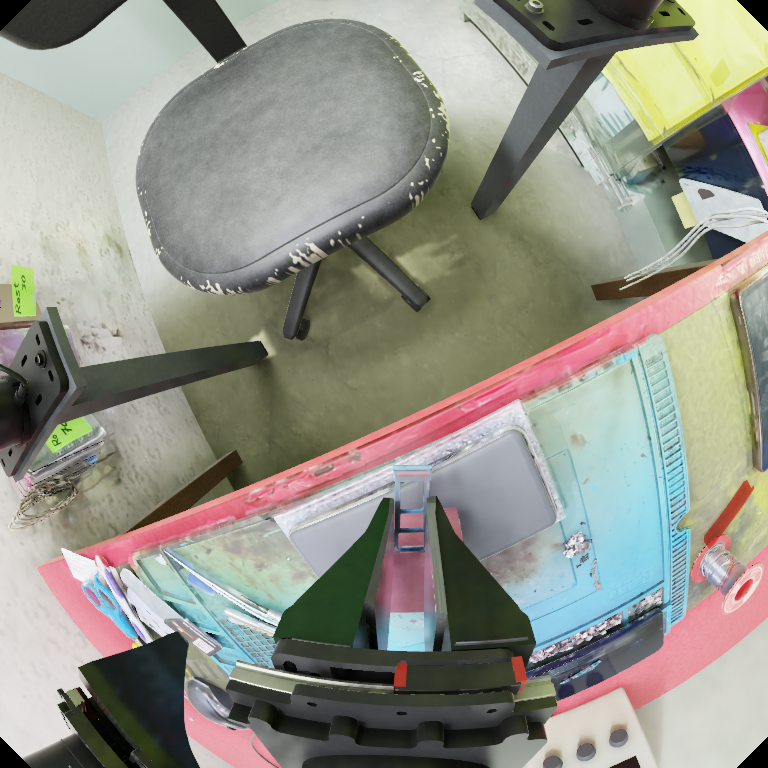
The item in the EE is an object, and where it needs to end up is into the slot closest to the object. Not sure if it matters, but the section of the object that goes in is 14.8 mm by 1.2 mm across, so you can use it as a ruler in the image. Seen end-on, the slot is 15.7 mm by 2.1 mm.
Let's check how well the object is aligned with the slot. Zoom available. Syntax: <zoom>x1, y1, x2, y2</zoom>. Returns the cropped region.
<zoom>340, 420, 520, 600</zoom>
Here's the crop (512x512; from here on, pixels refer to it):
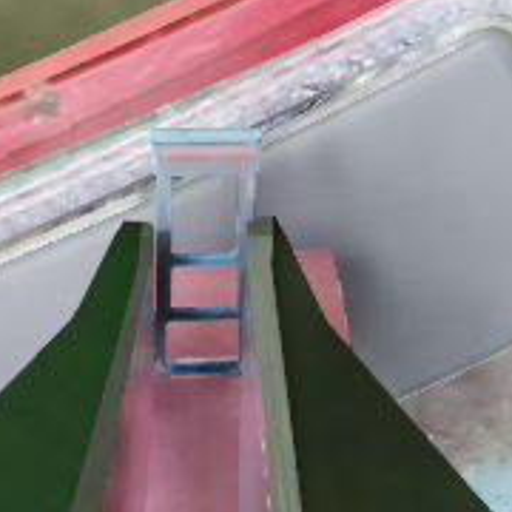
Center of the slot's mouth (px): (212, 360)
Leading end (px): (200, 373)
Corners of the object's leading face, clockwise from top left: (156, 370), (244, 370), (245, 374), (156, 374)
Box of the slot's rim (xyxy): [164, 355, 259, 365]
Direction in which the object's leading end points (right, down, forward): [0.01, 0.99, 0.11]
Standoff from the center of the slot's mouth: 2.9 mm
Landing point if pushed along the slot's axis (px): (201, 387)

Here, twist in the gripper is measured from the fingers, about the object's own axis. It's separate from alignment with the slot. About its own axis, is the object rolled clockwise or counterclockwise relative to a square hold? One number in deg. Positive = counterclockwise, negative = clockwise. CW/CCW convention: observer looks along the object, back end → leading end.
1.9

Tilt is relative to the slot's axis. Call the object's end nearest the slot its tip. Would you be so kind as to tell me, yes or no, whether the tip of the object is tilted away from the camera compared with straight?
No

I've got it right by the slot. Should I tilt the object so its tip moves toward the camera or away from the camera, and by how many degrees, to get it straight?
Tip away from the camera, 2.8°

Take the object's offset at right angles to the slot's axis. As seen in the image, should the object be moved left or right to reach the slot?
Right

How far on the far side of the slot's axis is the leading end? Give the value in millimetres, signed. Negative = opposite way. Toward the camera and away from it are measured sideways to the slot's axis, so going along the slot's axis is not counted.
-7.4

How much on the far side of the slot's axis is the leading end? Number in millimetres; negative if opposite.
-7.4

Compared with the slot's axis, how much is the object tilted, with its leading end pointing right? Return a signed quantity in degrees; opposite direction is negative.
-3.8

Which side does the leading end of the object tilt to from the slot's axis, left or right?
Left
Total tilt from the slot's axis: 4.7°
